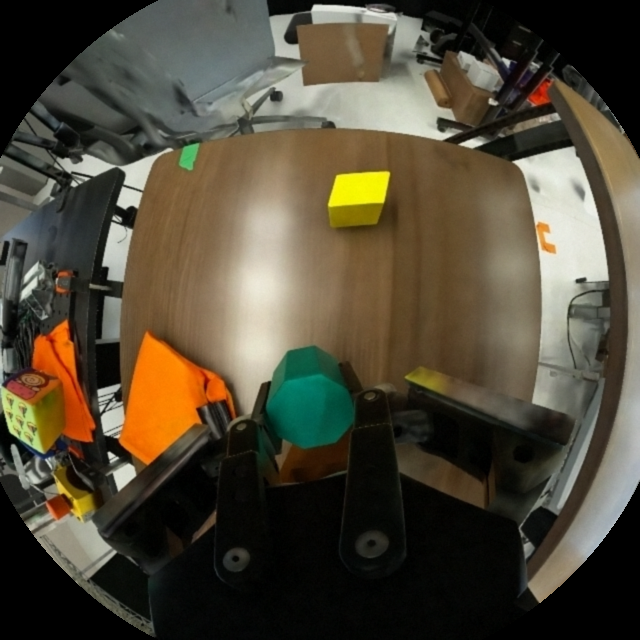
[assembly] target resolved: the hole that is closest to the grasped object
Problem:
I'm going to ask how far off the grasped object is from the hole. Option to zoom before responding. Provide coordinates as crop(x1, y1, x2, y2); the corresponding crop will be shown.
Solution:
crop(190, 320, 440, 570)
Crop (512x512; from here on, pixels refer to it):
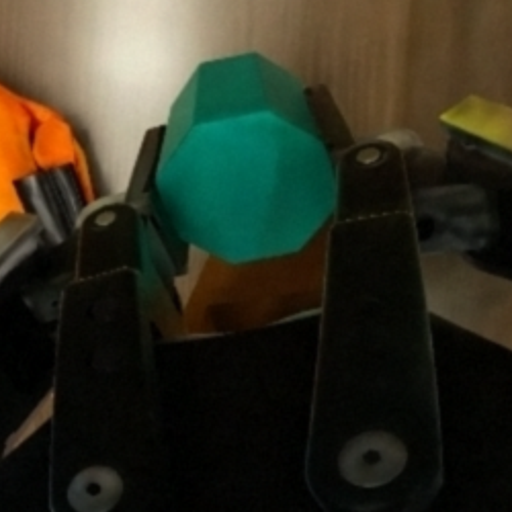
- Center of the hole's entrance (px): (260, 336)
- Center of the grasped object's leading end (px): (259, 210)
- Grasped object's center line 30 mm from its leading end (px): (235, 111)
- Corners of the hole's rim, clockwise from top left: (207, 305), (331, 286), (334, 374), (173, 389)
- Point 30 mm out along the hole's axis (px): (233, 250)
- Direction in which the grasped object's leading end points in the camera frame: [0.19, 0.96, 0.22]
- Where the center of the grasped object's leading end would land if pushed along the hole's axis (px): (293, 327)
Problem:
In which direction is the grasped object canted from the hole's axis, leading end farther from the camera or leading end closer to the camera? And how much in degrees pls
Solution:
Farther, 15°
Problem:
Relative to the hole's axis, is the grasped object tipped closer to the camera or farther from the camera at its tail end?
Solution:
Closer
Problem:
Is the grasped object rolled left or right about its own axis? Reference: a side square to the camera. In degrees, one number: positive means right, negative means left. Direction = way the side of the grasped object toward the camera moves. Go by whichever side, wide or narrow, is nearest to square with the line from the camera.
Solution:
-4
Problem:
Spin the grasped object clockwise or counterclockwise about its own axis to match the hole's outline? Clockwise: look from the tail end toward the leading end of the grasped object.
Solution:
Clockwise
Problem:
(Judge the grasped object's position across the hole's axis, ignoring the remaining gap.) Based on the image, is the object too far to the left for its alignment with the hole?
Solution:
No
